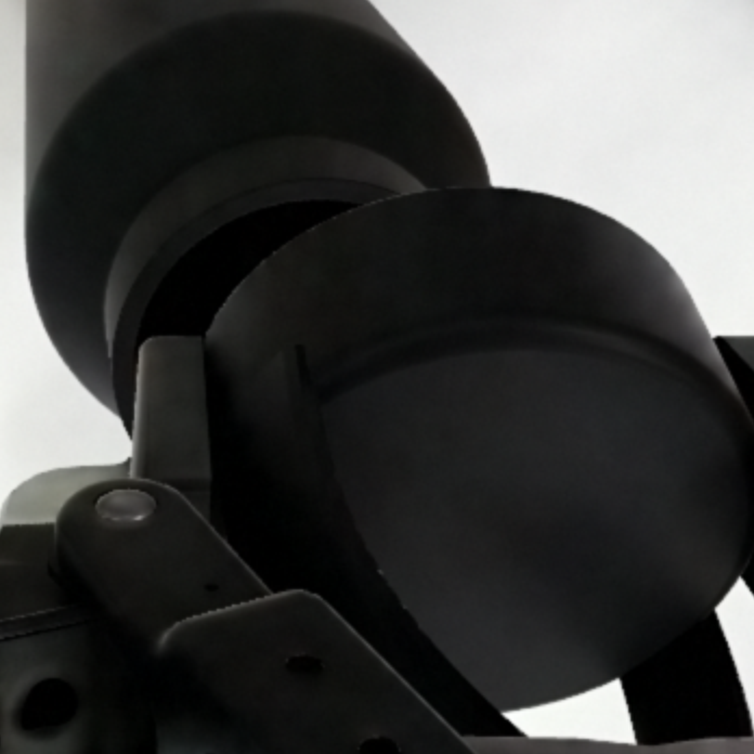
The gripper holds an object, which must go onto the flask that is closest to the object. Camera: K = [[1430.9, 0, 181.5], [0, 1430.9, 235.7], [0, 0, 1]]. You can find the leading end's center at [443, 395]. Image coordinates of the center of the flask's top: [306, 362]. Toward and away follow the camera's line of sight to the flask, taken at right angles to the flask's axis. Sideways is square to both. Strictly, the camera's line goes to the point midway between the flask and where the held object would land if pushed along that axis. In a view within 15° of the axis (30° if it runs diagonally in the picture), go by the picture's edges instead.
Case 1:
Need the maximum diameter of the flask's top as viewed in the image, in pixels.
392 px

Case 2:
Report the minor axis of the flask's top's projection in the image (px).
338 px

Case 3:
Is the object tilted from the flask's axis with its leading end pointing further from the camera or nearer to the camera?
Nearer

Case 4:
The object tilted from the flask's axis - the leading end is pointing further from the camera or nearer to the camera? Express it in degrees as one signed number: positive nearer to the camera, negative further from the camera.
10

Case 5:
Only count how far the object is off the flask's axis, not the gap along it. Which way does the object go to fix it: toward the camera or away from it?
Away from the camera, 1 mm.

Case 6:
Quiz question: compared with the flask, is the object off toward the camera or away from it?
Toward it

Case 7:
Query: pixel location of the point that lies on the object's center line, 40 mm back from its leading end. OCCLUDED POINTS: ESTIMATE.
[512, 677]

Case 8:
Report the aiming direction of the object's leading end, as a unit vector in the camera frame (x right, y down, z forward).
[-0.01, -0.58, 0.81]

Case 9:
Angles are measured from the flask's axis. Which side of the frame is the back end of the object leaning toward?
Left

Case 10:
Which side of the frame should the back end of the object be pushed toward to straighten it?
Right

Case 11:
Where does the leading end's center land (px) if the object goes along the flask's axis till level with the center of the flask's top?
[400, 313]

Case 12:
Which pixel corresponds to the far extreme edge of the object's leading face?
[516, 553]

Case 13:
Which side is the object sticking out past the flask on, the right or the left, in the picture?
right

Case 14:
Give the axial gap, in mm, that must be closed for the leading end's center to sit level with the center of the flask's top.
22 mm
